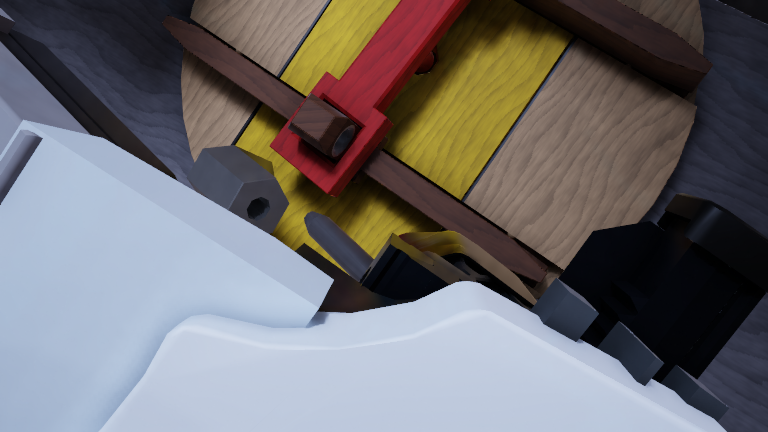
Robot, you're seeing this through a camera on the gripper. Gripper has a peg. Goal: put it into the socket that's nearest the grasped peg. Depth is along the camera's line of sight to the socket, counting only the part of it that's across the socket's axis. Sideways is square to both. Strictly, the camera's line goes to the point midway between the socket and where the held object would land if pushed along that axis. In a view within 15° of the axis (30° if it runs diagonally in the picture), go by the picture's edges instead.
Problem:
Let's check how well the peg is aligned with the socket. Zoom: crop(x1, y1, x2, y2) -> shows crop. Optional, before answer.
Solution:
crop(220, 130, 400, 310)
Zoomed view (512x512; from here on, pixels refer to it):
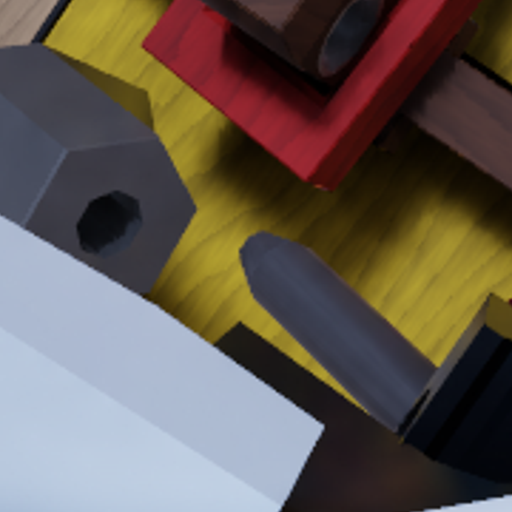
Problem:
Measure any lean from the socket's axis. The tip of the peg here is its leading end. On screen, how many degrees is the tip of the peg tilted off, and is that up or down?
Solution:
3.6°, up
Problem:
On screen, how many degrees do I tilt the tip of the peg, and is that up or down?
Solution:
3.6°, down
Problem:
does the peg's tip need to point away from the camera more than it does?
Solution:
yes
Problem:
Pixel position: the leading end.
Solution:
x=254, y=247
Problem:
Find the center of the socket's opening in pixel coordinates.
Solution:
x=109, y=224
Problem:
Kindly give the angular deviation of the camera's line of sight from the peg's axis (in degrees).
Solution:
47.9 degrees
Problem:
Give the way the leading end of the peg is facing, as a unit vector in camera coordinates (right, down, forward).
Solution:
[-0.60, -0.52, 0.61]
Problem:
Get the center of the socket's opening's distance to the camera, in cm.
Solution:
22.2 cm
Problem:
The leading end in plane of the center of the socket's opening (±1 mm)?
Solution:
No
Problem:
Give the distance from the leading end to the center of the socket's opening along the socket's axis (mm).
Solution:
24.9 mm
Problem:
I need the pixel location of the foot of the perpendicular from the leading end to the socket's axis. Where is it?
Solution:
x=222, y=323
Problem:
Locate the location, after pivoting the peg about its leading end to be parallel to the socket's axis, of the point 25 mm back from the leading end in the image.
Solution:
x=393, y=358
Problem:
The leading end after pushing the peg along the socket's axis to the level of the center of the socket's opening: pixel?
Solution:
x=138, y=153
